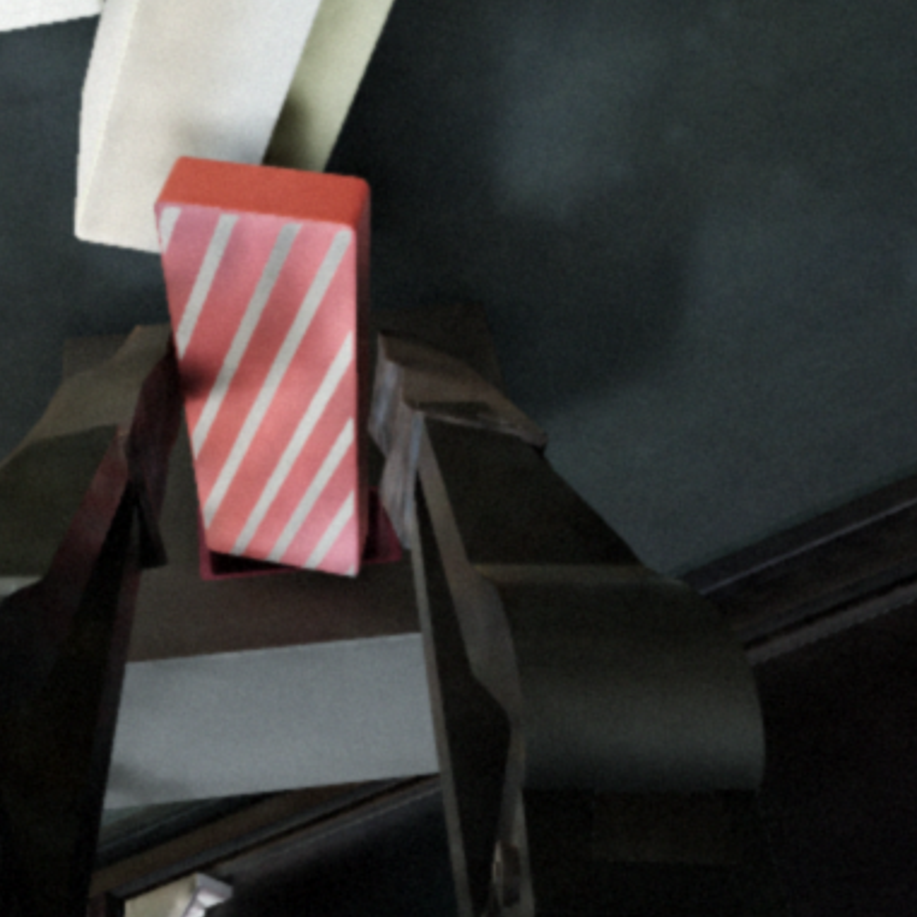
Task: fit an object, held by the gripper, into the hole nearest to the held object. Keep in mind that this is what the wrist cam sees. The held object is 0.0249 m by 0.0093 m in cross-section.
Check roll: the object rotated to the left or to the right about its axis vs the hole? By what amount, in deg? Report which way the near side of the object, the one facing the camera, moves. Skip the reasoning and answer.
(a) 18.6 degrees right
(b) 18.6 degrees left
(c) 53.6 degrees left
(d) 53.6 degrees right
b
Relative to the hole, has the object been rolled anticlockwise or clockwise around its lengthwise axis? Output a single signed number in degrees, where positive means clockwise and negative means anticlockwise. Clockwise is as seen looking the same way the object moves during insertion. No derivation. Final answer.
+18.6
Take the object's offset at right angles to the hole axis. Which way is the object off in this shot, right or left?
It's off to the left.
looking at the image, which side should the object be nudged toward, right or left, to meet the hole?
right
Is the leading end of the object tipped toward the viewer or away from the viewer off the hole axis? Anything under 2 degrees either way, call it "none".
none
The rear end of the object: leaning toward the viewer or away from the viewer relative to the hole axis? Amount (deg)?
1.2 degrees toward
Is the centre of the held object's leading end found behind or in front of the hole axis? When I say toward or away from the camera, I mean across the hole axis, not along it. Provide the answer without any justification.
In front
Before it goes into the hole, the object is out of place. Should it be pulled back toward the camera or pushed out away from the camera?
Pushed out
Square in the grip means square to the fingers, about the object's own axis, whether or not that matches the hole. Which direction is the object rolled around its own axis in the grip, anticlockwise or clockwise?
Clockwise
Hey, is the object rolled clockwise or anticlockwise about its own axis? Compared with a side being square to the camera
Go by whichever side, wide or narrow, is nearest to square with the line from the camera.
Clockwise
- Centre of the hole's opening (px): (297, 531)
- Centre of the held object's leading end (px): (287, 540)
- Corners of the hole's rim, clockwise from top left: (207, 506), (379, 489), (391, 557), (211, 575)
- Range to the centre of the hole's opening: 21.1 cm
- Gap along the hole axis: 0.002 m
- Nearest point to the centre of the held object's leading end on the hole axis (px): (297, 523)
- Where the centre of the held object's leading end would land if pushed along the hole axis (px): (288, 548)
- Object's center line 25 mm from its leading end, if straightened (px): (281, 442)
